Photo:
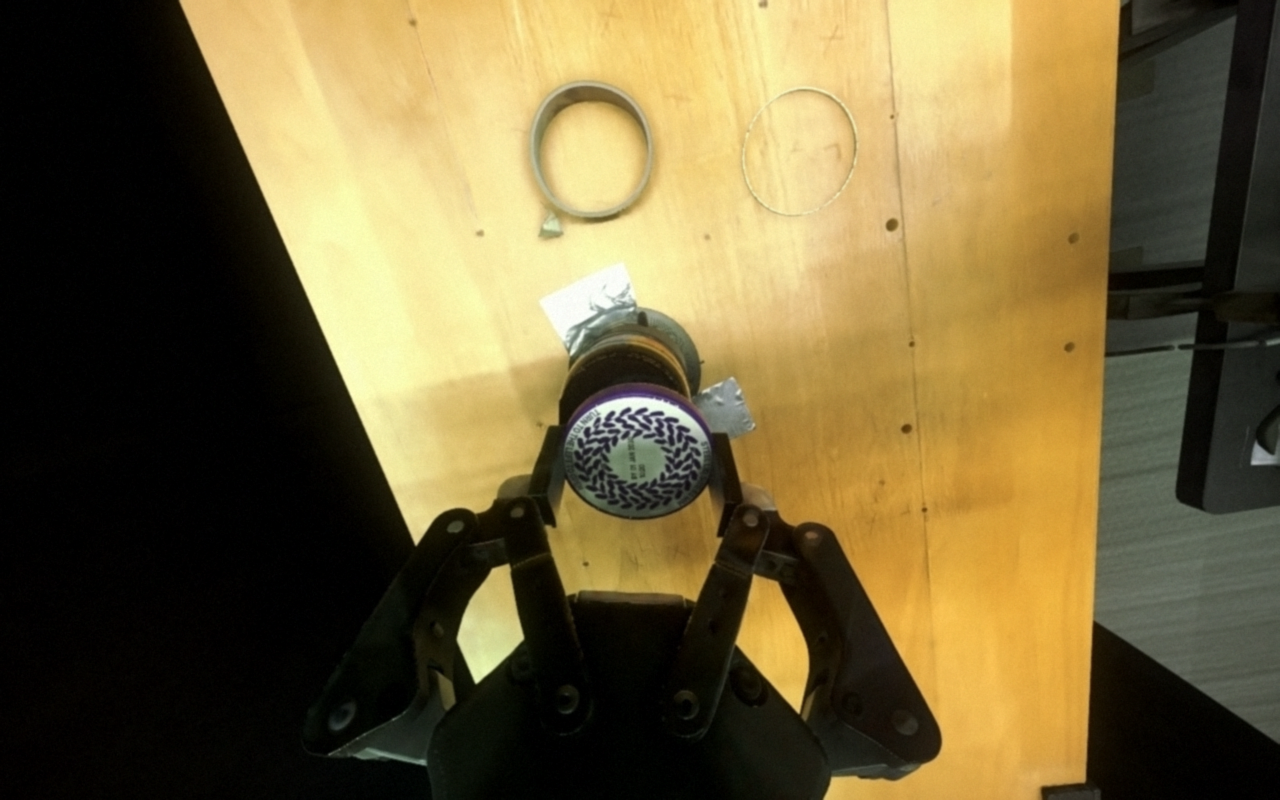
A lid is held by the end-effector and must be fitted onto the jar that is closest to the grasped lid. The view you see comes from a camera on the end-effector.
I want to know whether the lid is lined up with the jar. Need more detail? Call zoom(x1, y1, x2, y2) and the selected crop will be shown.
zoom(450, 290, 760, 600)
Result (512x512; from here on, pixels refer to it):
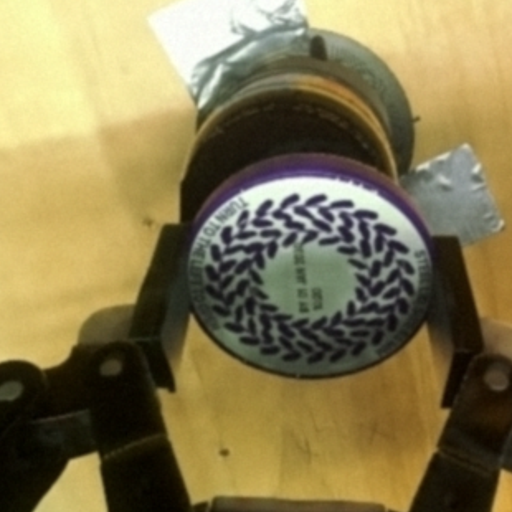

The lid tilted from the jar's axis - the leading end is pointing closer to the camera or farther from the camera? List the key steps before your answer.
Leading end at (310, 263)
10 mm back along its center line: (309, 285)
If it were straight, that would be at (309, 277)
The difference has a component of 8.4 px farther from the camera
At about 3.66 px/mm, that's 8.4 / 3.66 = 2.3 mm
Its tail end leans asin(2.3 / 10) = 13° that way, so its leading end points closer to the camera
Answer: Closer

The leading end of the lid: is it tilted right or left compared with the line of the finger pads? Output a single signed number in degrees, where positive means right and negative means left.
0

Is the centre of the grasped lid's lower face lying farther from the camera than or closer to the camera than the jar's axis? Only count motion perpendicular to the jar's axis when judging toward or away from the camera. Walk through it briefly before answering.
Leading end at (310, 263), jar at (282, 219)
Gap along the axis ≈ 7.7 mm
Pushed straight on, it lands at (311, 253)
Its miss has a component of 29.5 px farther from the camera
Scale that way ≈ 3.39 px/mm
Offset = 29.5 / 3.39 = 8.7 mm
Answer: Farther

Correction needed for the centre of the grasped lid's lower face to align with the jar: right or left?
Left

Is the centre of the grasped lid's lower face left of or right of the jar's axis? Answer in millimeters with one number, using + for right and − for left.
+9.4
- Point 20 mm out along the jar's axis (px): (276, 242)
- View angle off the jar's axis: 18 degrees
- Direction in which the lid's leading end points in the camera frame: [0.02, -0.45, 0.89]
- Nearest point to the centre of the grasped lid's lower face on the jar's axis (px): (280, 227)
